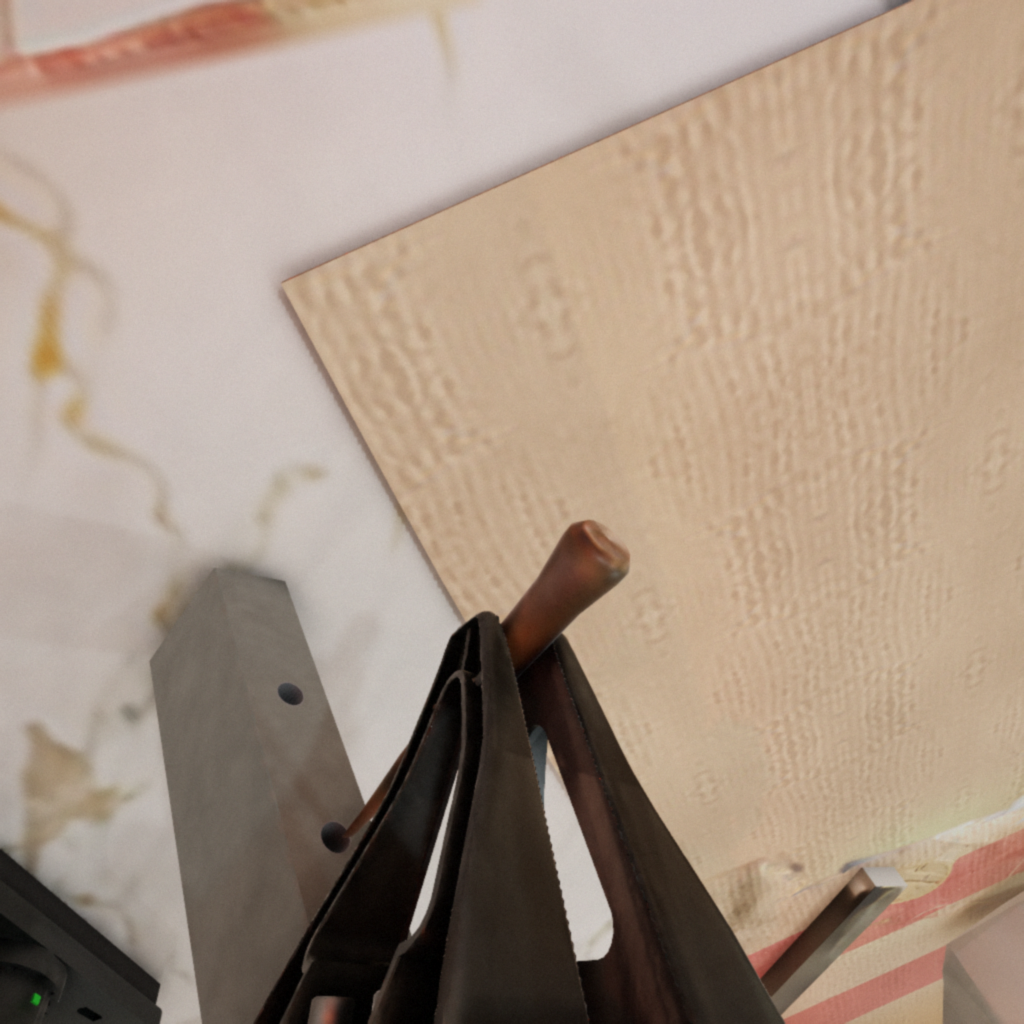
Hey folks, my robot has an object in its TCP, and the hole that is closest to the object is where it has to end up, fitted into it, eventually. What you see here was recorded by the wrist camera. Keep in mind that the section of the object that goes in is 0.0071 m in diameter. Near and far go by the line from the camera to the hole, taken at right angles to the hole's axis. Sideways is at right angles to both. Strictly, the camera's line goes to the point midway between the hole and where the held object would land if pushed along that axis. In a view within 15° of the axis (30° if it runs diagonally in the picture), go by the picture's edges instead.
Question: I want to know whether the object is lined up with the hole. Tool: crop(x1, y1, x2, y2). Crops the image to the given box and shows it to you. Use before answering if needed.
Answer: crop(280, 750, 410, 880)
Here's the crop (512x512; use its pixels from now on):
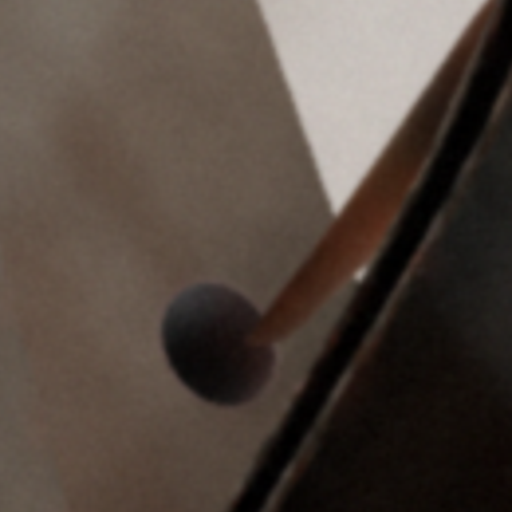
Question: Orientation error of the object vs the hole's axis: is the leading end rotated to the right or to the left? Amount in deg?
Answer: 1 degree right
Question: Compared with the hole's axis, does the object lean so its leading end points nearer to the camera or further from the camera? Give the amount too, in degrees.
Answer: 9 degrees further
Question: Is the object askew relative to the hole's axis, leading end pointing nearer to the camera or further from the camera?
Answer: further
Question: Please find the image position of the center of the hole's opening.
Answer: [219, 343]
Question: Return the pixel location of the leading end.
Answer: [267, 340]
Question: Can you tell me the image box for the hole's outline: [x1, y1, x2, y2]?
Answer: [161, 282, 274, 405]
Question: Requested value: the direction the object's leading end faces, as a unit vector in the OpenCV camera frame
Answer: [-0.56, 0.72, 0.41]
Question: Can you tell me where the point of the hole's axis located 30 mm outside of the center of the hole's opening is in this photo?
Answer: [474, 64]
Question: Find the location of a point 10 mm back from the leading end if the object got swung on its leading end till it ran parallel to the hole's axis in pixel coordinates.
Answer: [351, 249]
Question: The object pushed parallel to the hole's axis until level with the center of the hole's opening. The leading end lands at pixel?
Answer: [240, 369]
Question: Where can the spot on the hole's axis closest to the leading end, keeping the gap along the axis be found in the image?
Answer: [246, 313]
